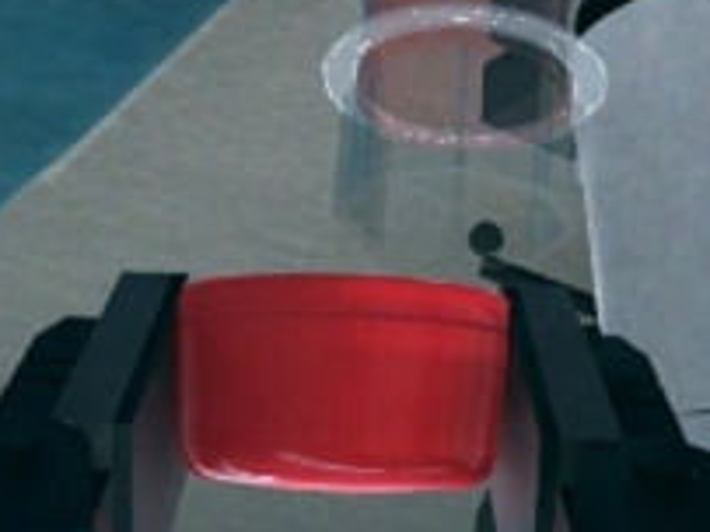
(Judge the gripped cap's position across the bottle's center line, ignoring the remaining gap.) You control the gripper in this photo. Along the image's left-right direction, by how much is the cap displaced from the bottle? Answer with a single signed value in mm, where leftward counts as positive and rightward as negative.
+10.7 mm

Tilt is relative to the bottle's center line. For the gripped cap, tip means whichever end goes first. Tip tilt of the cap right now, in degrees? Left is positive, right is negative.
+3°

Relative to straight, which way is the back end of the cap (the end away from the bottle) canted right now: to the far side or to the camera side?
Far side

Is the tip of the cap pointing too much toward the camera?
Yes

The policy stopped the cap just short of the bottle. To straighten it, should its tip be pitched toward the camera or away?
Its tip should be pitched away from the camera.

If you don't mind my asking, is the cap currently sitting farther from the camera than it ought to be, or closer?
closer
